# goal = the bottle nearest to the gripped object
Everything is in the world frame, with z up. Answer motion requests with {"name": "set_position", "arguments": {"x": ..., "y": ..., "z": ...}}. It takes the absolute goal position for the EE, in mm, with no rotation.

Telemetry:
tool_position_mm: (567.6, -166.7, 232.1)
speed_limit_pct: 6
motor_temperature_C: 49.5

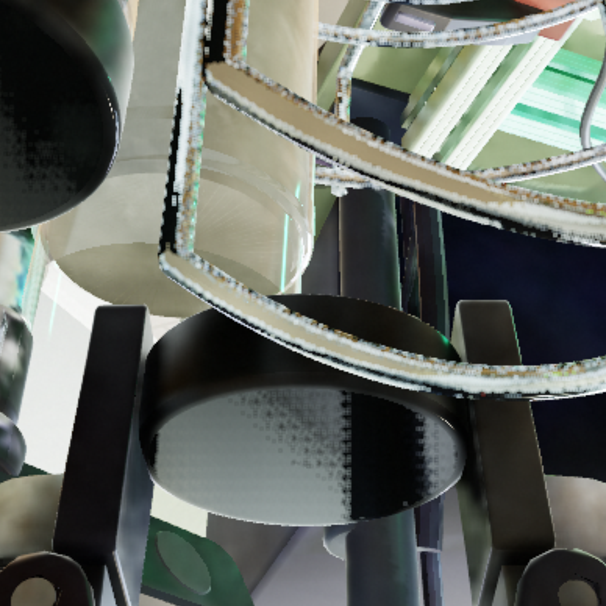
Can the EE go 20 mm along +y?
{"name": "set_position", "arguments": {"x": 567.6, "y": -146.7, "z": 232.1}}

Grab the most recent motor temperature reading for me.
49.5 C
